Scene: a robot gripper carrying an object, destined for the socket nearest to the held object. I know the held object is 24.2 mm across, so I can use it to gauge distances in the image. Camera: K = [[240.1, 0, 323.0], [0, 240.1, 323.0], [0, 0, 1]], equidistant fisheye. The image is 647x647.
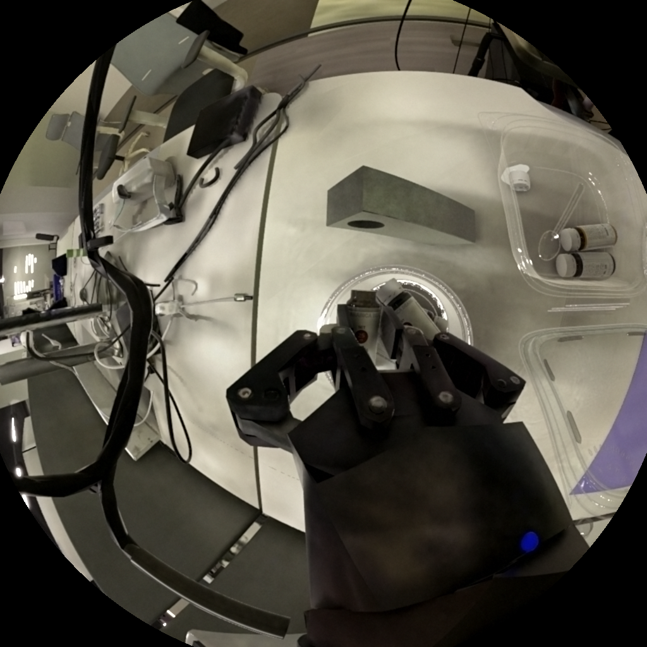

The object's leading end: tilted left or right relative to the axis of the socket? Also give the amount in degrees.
0 deg

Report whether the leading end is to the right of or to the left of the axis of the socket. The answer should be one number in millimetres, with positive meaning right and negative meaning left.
0.4

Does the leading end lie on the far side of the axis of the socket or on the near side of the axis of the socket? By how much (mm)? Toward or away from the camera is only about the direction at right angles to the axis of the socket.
Can't tell exactly from this view: somewhere between 0.0 mm and 13.0 mm to the far side. A closer look or another angle would help.

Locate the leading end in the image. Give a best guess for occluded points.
[363, 290]

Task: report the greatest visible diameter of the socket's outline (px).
38 px

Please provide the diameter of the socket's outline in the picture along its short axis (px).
8 px

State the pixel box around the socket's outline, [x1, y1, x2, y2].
[347, 220, 384, 228]

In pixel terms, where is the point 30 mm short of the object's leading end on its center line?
[361, 332]

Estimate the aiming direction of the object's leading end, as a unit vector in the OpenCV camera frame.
[0.04, -0.98, -0.19]

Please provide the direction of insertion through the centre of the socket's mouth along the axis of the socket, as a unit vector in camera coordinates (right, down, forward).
[0.04, -0.98, -0.19]

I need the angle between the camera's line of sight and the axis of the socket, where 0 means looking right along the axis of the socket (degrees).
77 deg

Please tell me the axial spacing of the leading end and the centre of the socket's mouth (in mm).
44.8 mm

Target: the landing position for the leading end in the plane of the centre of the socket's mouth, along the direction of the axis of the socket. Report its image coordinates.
[366, 226]
